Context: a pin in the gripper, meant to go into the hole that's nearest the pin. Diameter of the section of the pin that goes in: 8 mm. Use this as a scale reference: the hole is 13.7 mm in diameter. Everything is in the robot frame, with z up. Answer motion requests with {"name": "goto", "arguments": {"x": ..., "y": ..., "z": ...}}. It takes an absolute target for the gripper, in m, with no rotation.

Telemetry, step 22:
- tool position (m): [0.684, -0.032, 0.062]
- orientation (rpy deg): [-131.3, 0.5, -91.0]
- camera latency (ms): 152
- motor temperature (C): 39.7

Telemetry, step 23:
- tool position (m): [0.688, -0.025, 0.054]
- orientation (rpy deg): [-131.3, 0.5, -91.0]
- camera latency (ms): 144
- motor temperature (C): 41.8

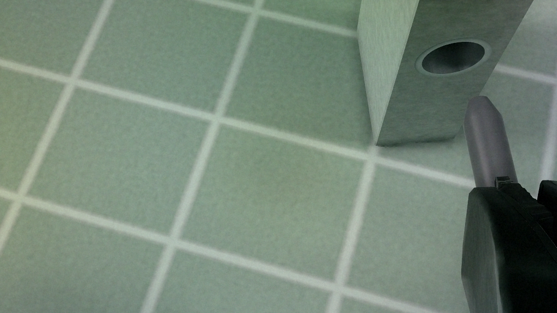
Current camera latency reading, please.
144 ms
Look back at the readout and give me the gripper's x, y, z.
[0.688, -0.025, 0.054]
